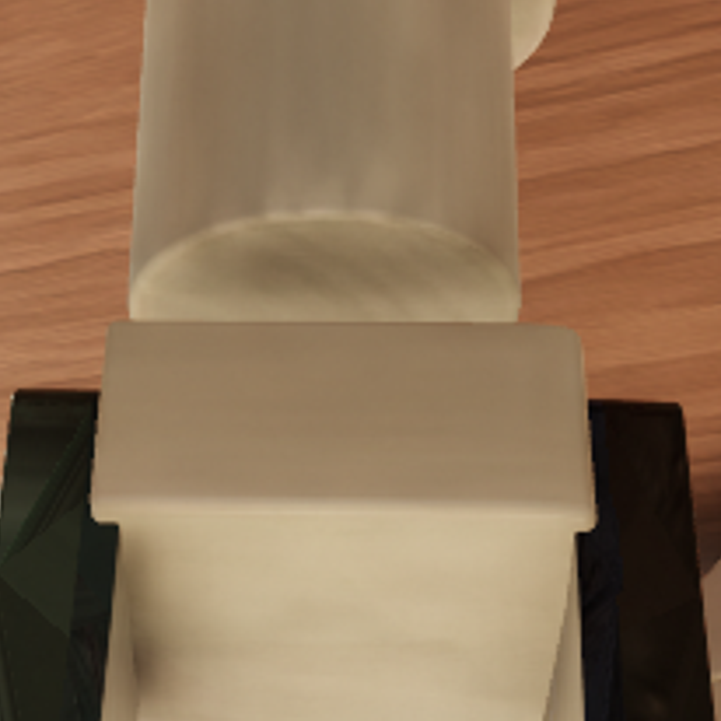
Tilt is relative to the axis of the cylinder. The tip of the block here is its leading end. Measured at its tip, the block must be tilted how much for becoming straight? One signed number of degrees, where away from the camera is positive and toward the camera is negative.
-12°
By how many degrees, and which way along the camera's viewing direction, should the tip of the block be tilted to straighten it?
12° toward the camera
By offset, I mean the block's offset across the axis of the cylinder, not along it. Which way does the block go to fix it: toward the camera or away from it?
Away from the camera, 8 mm.
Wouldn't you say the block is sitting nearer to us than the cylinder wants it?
Yes
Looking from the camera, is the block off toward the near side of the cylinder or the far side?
Near side
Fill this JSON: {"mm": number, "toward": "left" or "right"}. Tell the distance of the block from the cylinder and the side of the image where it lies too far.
{"mm": 2, "toward": "right"}
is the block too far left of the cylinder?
no
